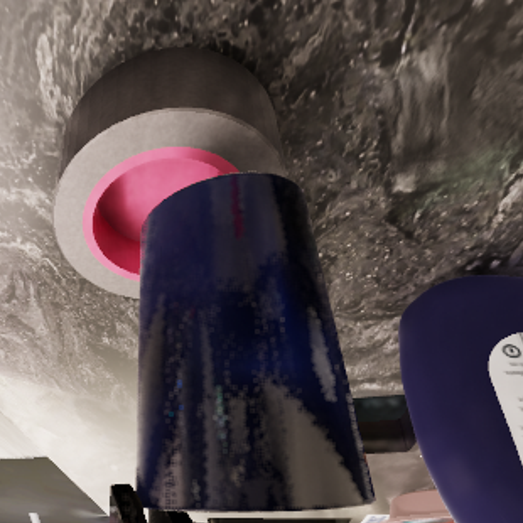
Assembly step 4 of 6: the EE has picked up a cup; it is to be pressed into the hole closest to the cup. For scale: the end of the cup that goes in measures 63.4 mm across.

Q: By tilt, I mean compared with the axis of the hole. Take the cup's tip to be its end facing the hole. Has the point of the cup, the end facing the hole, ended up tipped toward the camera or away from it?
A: Toward the camera
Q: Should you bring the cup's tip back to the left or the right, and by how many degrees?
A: The right, 1.6°
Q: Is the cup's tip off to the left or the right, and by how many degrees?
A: The left, 1.6°
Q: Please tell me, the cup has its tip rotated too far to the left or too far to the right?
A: Too far to the left.
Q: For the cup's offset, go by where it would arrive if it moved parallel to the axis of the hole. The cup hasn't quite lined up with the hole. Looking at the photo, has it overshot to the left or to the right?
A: It has overshot to the right.
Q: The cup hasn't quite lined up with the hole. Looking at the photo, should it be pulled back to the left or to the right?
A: It should be pulled back to the left.
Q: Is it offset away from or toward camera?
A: Toward
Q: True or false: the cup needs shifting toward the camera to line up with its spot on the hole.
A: False
